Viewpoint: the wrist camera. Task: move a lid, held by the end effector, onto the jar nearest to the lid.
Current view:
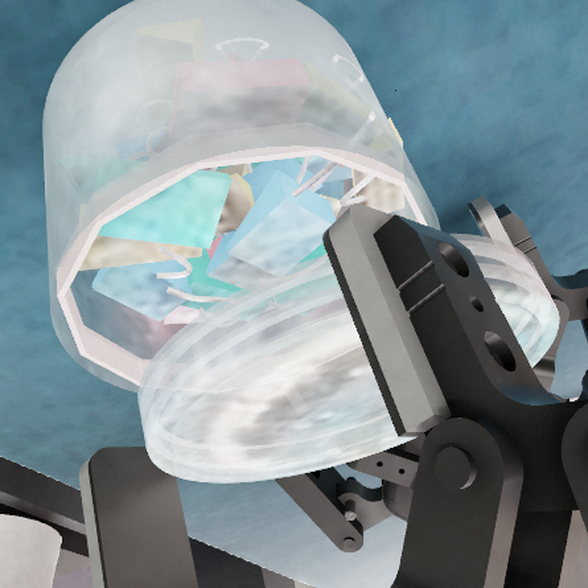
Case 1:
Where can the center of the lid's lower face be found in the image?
[343, 360]

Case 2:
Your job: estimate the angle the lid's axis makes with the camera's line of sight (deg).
68 deg

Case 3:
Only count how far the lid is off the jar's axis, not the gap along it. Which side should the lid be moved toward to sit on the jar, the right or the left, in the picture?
left

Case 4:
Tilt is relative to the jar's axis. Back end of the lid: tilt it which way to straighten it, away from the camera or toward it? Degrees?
Toward the camera, 6°

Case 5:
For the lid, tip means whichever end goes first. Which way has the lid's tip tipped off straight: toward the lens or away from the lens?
Toward the lens, by 6°.

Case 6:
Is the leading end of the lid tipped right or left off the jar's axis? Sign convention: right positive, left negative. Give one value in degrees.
-1

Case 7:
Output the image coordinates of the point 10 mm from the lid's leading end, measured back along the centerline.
[356, 396]

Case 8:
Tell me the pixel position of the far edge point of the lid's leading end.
[354, 420]

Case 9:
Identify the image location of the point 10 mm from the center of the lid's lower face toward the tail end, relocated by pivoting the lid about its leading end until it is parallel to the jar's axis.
[355, 394]

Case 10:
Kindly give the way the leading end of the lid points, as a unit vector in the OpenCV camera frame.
[-0.29, -0.84, 0.46]

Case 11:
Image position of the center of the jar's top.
[256, 296]

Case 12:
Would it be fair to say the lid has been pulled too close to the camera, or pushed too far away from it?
pushed

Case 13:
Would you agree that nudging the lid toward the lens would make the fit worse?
No
